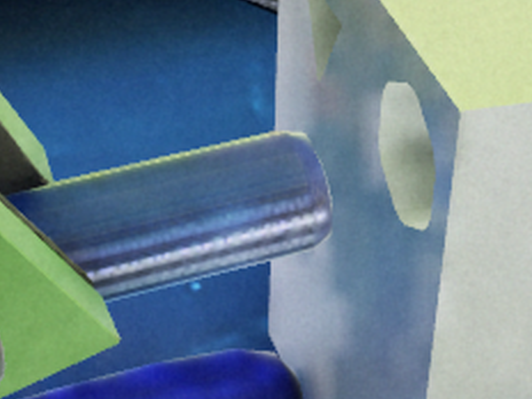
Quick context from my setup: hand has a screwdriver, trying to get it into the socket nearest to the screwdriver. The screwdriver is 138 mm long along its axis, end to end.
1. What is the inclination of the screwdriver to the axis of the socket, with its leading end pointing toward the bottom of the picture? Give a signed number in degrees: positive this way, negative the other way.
-6
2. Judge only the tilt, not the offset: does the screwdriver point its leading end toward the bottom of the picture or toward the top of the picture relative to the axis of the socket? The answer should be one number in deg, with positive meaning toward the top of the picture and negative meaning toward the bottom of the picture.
6
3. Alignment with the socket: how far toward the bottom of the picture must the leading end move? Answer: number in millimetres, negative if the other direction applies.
-2.0
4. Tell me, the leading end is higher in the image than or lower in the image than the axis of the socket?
lower
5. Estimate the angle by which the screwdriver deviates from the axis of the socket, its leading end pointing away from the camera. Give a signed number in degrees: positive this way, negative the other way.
-6
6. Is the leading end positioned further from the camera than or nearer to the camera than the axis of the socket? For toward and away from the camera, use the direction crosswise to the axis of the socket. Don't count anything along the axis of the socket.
further
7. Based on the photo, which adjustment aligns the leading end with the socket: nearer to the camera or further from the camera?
nearer
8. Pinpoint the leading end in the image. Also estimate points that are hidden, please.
(321, 183)
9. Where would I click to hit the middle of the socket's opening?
(405, 155)
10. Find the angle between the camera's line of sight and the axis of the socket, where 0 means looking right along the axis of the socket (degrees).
70
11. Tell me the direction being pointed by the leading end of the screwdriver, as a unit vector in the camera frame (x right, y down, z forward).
[0.92, -0.27, 0.29]
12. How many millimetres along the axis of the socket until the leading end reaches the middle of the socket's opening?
9.9 mm
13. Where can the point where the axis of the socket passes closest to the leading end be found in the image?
(330, 165)
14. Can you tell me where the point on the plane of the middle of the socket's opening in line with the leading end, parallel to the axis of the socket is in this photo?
(395, 173)
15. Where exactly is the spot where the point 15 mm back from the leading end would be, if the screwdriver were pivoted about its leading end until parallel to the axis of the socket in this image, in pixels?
(204, 199)
